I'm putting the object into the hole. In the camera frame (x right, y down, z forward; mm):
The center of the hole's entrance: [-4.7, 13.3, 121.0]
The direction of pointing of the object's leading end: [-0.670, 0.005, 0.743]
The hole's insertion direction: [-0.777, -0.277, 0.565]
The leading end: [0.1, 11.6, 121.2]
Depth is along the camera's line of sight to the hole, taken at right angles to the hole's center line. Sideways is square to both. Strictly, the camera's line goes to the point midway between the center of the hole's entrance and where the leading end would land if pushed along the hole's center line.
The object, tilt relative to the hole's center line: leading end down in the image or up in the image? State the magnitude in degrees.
Down, 11.3°
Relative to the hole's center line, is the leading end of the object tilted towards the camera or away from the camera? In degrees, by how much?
Away, 16.8°
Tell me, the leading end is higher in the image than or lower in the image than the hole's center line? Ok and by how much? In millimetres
Higher, 3.5 mm
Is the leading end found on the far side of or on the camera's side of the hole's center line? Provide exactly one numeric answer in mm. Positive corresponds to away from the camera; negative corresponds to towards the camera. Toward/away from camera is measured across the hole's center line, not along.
+2.0
